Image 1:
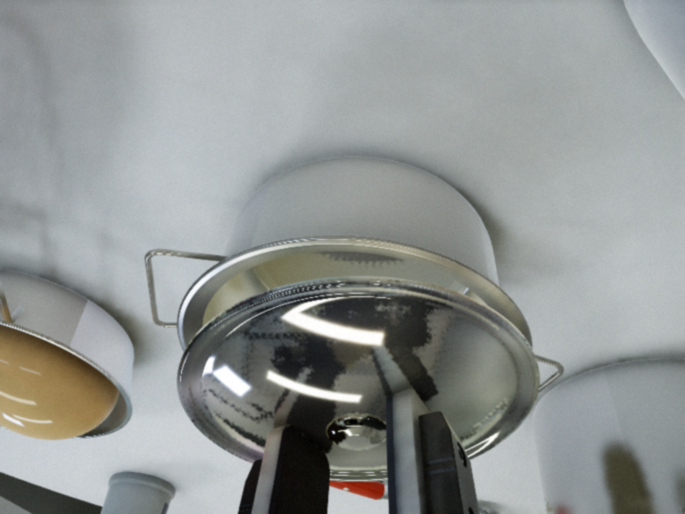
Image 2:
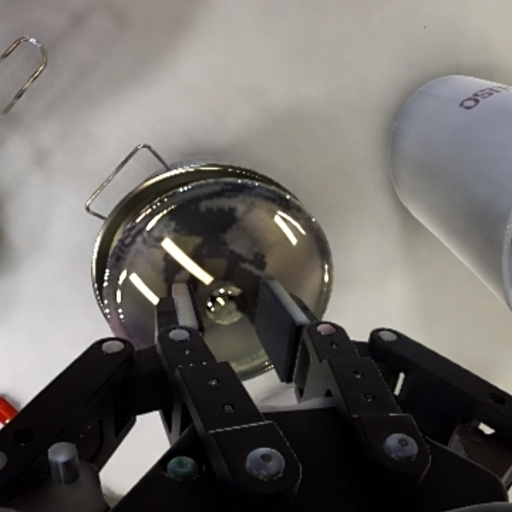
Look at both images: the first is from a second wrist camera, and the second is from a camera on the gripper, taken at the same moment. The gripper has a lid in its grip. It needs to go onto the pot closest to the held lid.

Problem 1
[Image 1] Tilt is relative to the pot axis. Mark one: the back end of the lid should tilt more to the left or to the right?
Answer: left
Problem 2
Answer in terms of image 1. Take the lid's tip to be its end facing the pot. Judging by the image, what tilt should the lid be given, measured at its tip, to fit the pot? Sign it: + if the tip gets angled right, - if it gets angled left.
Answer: 5°
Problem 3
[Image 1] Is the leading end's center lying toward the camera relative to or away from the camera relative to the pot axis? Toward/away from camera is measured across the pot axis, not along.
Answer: toward
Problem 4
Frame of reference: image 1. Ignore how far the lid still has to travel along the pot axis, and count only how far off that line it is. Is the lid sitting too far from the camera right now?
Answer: No
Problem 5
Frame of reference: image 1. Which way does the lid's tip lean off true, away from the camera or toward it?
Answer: Away
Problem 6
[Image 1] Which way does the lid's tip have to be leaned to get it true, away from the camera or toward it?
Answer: Toward
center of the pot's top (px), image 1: x=350, y=358
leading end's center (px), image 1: x=357, y=399
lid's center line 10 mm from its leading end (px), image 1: x=357, y=435
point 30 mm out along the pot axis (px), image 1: x=341, y=464
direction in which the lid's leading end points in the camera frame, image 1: [0.00, -0.68, 0.74]
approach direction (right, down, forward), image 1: [0.09, -0.73, 0.68]
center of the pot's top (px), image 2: x=209, y=279
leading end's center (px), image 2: x=222, y=293
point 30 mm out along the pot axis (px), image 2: x=214, y=320
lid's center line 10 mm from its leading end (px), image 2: x=227, y=306
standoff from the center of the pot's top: 14.3 mm
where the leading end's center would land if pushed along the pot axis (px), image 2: x=219, y=275
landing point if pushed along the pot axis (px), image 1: x=360, y=352
